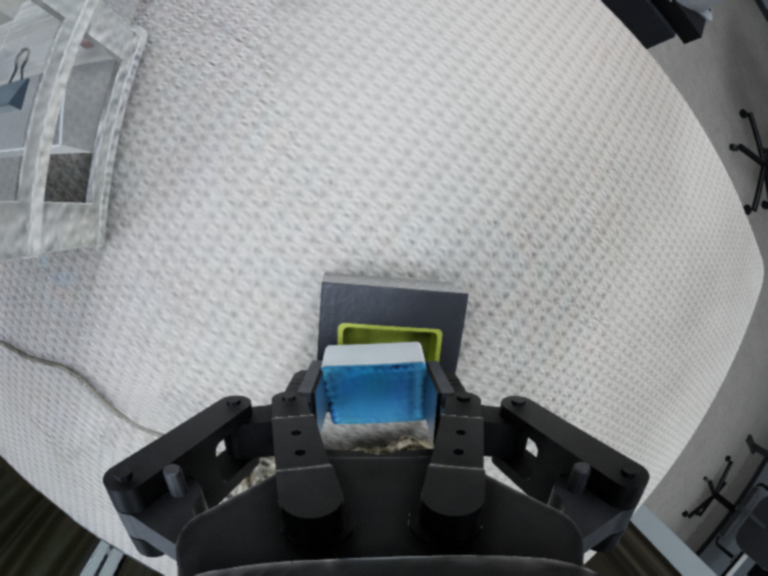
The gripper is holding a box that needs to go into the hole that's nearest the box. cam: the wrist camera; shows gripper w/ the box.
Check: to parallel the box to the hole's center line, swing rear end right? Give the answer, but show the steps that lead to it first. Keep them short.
Leading end at (375, 371)
10 mm back along its center line: (376, 383)
If it were straight, that would be at (378, 380)
The difference has a component of 3.2 px left
At about 2.2 px/mm, that's 3.2 / 2.2 = 1.5 mm
Its rear end leans asin(1.5 / 10) = 9° that way, so its leading end points right
=> yes

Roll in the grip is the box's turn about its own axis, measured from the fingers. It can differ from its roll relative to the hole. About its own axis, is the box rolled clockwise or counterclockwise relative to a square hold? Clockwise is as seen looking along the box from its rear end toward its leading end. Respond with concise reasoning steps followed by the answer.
Across its leading end, its midline runs from (329, 373) to (422, 368)
Square in the fingers, that would run from (329, 370) to (422, 371)
So it's rolled about 4° counterclockwise
=> counterclockwise

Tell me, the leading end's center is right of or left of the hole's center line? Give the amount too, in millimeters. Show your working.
Leading end at (375, 371), hole at (389, 363)
Gap along the axis ≈ 7.4 mm
Pushed straight in, it lands at (374, 365)
Its miss has a component of 14.9 px left
Scale that way ≈ 2.0 px/mm
Offset = 14.9 / 2.0 = 7.4 mm
=> left, 7.4 mm

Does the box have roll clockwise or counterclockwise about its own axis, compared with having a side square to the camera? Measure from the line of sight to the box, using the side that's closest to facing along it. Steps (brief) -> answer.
Across its leading end, its midline runs from (329, 373) to (422, 368)
Square to the camera, that would run from (329, 371) to (422, 370)
So it's rolled about 2° counterclockwise
=> counterclockwise

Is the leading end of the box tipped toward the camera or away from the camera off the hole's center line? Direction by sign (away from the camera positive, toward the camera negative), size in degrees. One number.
-8

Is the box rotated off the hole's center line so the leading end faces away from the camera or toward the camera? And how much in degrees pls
toward, 8°

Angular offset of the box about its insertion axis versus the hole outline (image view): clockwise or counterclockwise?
counterclockwise

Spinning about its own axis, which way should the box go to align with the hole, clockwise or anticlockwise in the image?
It should go clockwise.
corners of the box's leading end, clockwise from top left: (325, 344), (422, 339), (421, 394), (333, 398)
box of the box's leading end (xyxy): [325, 339, 422, 398]
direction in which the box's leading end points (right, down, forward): [-0.03, -0.35, 0.94]
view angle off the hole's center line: 24°
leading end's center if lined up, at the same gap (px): (391, 369)
